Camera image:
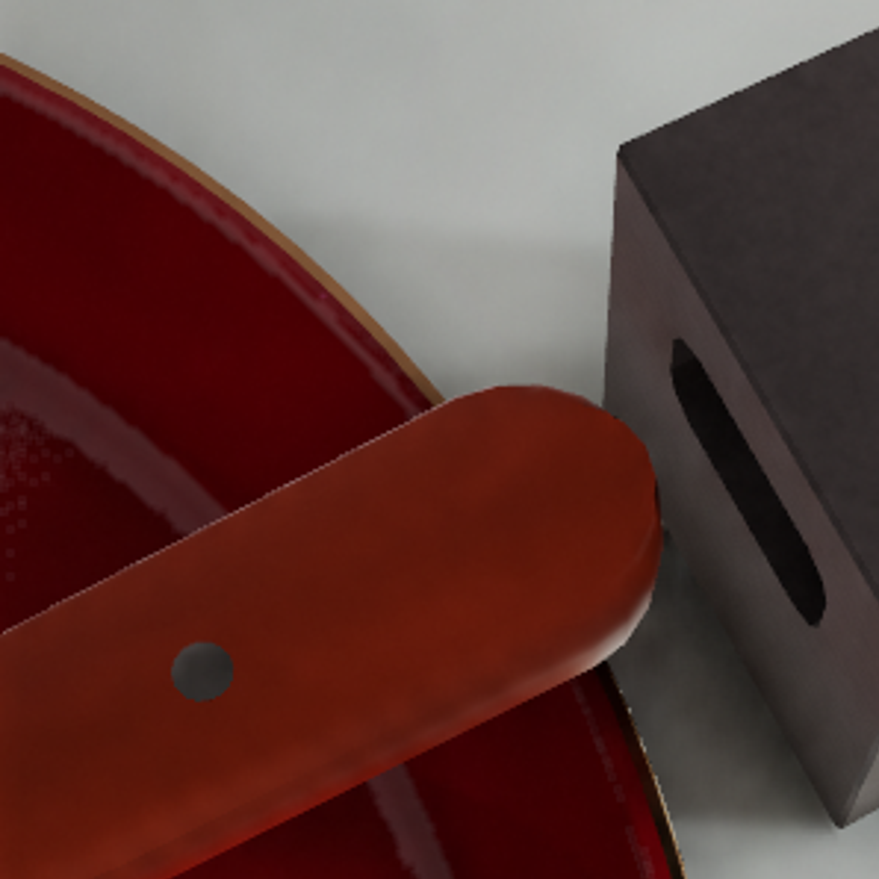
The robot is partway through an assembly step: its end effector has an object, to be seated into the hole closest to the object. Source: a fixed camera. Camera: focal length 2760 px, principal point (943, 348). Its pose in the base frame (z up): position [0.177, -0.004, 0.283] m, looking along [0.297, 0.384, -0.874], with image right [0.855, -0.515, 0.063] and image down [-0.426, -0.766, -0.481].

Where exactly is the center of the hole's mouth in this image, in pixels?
(746, 483)

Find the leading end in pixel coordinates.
(642, 472)

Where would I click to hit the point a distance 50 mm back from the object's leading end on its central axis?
(133, 730)

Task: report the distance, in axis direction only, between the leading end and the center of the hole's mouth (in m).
0.0088 m

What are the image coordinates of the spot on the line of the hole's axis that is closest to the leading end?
(663, 525)

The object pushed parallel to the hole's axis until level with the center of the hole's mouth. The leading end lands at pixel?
(726, 430)

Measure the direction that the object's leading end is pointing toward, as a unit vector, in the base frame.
[1.00, 0.01, 0.00]

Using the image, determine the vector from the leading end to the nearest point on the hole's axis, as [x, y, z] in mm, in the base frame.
[0.0, -3.8, -4.5]

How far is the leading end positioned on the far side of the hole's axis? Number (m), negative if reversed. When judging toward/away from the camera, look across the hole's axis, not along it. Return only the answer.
-0.0026

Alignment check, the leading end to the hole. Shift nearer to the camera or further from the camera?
further

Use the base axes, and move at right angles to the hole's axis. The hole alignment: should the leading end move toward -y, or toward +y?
-y

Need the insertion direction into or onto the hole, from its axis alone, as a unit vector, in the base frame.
[1.00, 0.00, 0.00]
